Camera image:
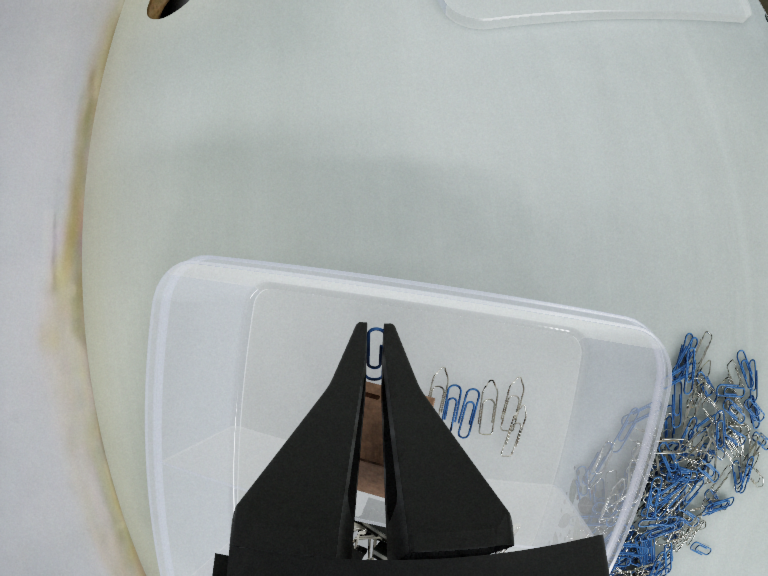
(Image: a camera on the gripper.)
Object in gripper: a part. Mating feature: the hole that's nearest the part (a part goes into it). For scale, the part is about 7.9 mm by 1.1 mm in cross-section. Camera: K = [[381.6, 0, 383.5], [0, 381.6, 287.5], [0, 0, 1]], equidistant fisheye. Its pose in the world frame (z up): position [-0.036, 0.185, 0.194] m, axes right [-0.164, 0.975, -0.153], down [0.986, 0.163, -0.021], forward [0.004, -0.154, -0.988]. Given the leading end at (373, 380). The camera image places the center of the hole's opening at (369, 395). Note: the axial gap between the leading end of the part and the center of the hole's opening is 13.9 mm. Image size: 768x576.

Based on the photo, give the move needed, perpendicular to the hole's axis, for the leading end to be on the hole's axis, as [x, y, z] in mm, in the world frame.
[-2.0, -2.4, -2.8]
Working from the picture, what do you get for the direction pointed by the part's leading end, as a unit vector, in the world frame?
[0.78, -0.01, -0.63]
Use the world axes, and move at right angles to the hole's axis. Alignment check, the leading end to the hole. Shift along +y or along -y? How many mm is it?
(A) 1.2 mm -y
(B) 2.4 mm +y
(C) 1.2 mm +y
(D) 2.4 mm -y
D
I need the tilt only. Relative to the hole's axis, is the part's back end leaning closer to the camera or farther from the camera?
Closer
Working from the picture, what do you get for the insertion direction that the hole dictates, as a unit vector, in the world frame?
[0.82, 0.00, -0.58]
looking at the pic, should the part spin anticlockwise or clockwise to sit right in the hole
clockwise
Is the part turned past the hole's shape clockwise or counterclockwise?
counterclockwise
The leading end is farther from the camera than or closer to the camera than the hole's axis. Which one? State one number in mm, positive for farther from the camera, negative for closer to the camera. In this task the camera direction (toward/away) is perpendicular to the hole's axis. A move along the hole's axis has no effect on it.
-3.9
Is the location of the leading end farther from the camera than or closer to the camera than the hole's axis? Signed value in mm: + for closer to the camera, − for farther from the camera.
3.9
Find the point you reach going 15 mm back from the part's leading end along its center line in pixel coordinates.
(374, 354)
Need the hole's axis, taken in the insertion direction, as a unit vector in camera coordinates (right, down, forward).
[-0.05, 0.82, 0.57]
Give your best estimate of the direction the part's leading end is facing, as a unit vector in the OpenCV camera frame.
[-0.04, 0.78, 0.63]
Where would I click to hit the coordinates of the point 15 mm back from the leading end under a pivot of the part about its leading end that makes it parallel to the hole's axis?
(374, 352)
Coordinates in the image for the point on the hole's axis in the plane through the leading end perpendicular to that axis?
(369, 372)
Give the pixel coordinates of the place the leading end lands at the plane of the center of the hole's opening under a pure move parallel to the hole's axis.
(372, 402)
